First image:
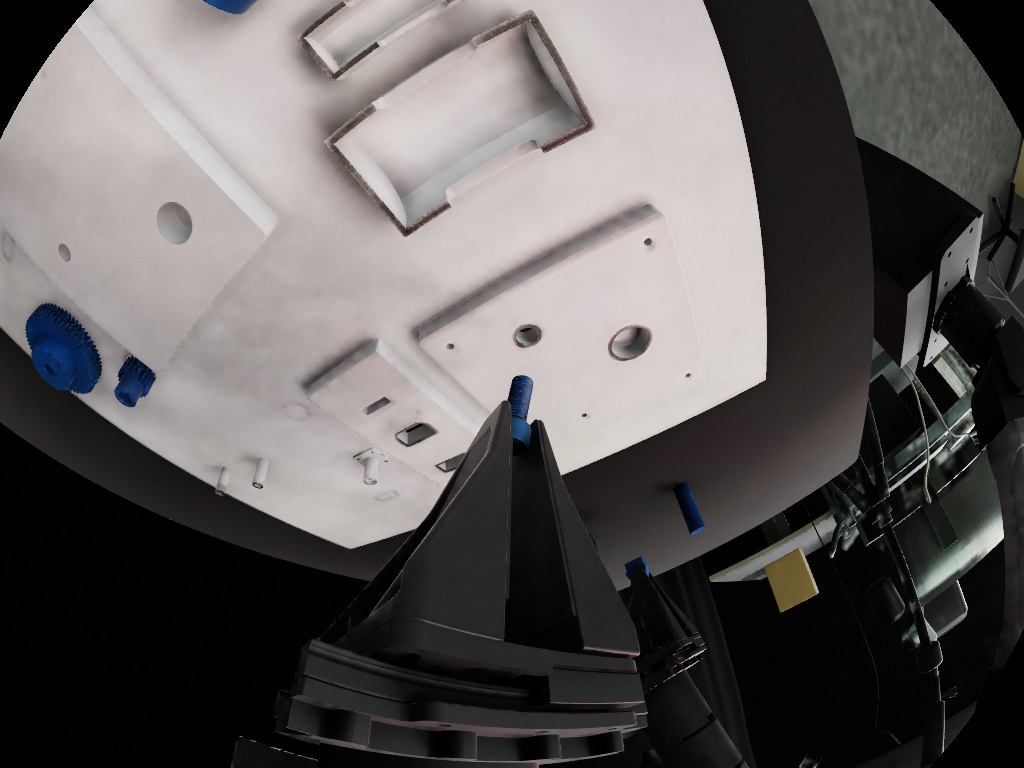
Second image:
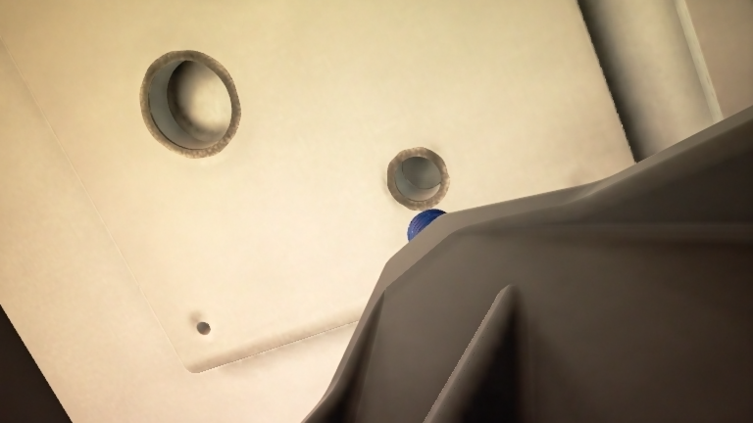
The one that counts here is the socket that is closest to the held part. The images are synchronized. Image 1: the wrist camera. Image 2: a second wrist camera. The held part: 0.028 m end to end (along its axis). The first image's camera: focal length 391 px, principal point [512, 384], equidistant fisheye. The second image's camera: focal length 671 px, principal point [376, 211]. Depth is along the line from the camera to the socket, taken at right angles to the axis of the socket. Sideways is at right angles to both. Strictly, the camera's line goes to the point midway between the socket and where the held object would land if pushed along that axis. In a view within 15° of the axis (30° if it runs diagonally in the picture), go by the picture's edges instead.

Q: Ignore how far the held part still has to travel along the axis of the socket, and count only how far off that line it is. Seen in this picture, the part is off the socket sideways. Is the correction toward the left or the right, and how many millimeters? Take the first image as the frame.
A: Toward the right, 6 mm
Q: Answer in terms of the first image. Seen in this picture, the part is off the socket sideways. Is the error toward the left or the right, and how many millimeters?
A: Toward the left, 6 mm
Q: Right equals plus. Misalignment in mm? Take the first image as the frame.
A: -6 mm
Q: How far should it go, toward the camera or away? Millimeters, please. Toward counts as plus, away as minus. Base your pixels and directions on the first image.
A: -2 mm
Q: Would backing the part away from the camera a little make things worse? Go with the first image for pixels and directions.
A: No
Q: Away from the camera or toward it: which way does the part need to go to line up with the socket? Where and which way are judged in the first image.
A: away
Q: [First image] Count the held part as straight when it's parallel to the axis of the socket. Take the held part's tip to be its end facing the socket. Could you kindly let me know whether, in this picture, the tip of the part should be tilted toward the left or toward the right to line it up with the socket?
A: The tip should be tilted toward the left.
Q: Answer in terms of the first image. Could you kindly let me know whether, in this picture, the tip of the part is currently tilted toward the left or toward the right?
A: The tip is tilted toward the right.
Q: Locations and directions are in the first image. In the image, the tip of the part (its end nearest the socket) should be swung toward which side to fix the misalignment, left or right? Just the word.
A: left
